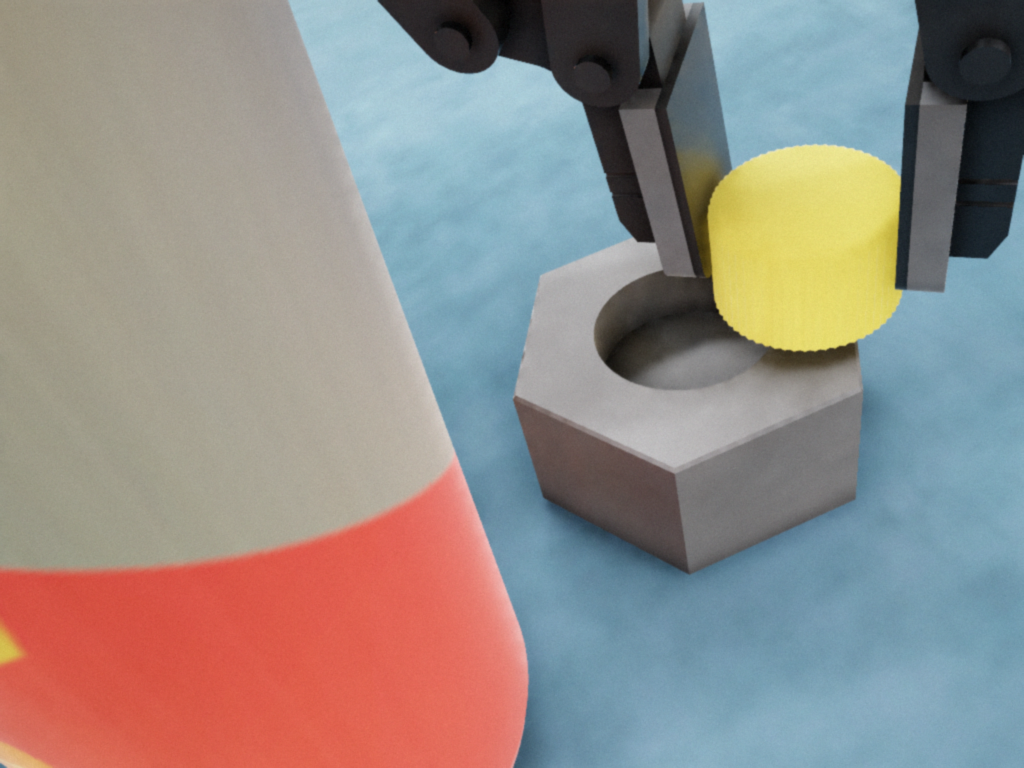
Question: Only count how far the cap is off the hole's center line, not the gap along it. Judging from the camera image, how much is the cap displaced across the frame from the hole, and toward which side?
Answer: 20.3 mm toward the right
